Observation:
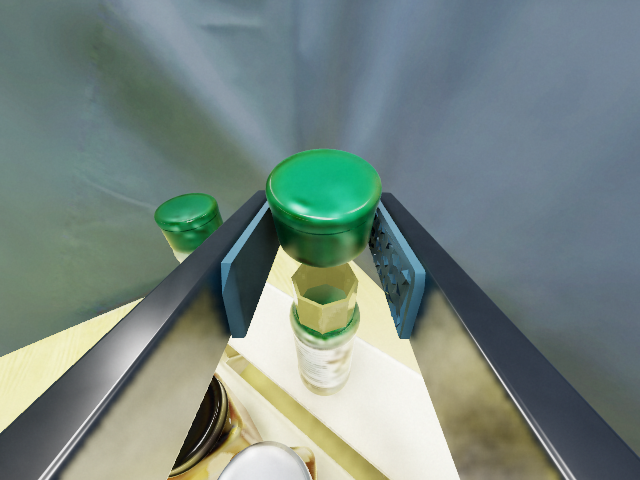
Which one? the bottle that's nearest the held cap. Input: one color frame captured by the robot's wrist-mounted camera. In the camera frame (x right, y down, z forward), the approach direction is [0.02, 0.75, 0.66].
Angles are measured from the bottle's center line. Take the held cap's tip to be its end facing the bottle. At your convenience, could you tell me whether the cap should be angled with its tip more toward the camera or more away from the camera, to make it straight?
Toward
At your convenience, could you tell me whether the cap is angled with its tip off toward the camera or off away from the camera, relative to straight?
Away
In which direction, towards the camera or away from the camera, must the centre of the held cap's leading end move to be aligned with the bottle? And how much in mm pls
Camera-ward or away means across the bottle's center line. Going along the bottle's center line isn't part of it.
towards, 3.8 mm
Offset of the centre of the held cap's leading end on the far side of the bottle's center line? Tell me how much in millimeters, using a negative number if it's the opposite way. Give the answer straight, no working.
3.8
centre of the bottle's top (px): [324, 279]
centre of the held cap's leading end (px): [323, 229]
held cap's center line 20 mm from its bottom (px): [323, 186]
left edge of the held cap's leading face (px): [277, 229]
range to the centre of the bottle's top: 10.4 cm
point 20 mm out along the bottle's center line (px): [324, 244]
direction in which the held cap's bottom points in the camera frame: [0.02, 0.62, 0.79]
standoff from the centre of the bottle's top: 24.4 mm
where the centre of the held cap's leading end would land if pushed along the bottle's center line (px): [324, 272]
